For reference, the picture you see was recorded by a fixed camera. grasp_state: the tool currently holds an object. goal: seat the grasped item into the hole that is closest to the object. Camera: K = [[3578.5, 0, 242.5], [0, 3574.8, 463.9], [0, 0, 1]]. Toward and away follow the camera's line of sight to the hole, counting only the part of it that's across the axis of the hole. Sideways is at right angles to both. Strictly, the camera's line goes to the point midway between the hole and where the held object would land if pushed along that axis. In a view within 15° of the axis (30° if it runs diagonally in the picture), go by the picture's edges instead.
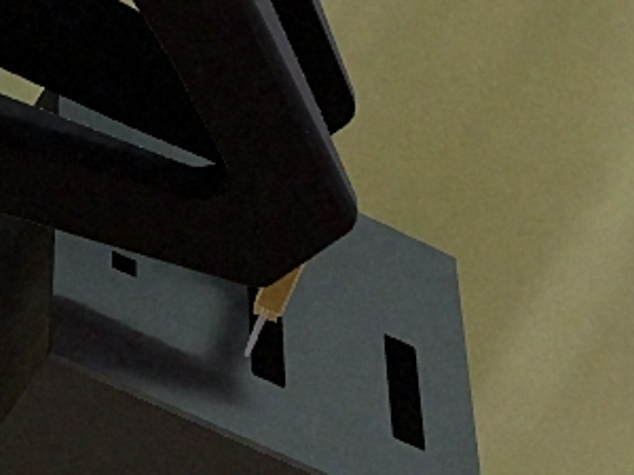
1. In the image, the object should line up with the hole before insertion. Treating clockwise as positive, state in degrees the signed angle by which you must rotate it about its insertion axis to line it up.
-13.5°
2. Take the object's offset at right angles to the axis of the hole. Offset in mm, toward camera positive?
2.9 mm
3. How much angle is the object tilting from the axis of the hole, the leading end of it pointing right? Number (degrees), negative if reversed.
10.0
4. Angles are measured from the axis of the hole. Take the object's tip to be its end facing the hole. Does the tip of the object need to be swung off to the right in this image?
No.
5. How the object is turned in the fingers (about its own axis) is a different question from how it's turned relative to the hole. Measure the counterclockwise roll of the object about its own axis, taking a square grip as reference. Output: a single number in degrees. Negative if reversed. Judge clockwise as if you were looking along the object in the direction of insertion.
-12.1
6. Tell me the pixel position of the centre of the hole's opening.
[266, 328]
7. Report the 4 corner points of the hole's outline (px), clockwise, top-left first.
[247, 270], [280, 285], [285, 389], [251, 373]
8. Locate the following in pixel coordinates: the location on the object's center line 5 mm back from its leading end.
[273, 288]
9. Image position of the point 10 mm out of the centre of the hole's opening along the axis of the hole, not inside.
[312, 265]
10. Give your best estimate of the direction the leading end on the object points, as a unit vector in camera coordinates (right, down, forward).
[-0.34, 0.73, 0.59]
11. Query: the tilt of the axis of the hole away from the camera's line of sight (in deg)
59.2
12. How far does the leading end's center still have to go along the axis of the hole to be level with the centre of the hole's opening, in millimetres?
1.7 mm
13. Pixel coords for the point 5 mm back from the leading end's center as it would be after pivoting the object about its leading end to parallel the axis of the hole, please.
[281, 291]
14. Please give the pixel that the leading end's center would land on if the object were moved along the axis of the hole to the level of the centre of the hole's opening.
[250, 333]
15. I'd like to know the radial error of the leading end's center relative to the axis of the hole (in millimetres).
3.1
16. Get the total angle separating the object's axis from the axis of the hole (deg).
10.7
